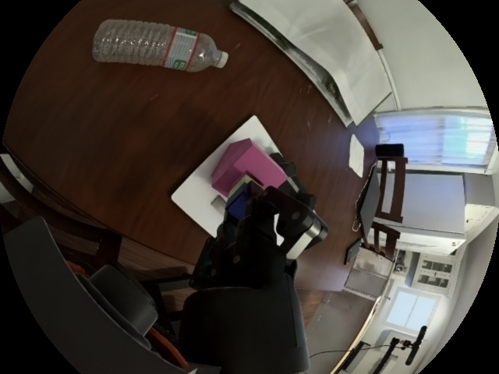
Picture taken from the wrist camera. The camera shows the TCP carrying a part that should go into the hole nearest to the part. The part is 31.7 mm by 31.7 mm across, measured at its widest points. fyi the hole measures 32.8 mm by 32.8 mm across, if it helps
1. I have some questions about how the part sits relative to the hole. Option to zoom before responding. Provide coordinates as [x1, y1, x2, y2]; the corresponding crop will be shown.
[210, 140, 310, 240]
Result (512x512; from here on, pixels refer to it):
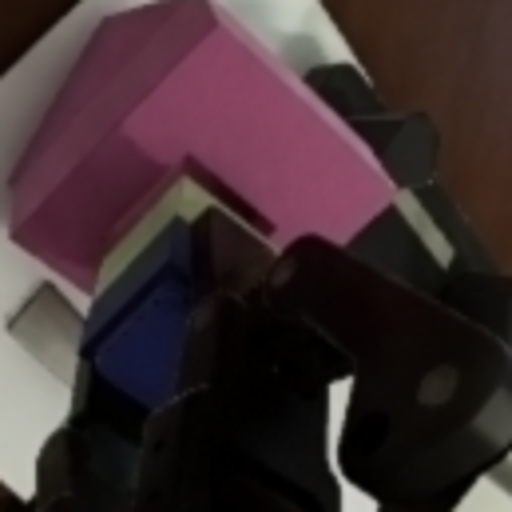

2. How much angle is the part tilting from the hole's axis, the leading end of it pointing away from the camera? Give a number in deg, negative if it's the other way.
3

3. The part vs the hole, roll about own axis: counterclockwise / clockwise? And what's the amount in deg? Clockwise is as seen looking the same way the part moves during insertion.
Counterclockwise, 4 degrees

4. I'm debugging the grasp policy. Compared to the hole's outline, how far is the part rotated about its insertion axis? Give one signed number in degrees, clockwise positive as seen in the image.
-4°

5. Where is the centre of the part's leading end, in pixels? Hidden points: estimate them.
(192, 256)

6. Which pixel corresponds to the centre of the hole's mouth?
(189, 234)

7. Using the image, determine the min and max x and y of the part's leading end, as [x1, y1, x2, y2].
[103, 173, 283, 331]

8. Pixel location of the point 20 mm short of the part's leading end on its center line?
(186, 301)

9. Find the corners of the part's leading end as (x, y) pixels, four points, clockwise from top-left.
(184, 173), (283, 252), (200, 331), (103, 260)

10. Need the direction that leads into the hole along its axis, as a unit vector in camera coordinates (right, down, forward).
[-0.12, -0.51, 0.85]

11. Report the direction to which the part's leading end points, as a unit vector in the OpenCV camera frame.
[0.06, -0.49, 0.87]

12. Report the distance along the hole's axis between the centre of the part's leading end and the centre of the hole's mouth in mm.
10.2 mm

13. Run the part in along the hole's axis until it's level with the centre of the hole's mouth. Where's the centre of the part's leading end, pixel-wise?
(187, 235)
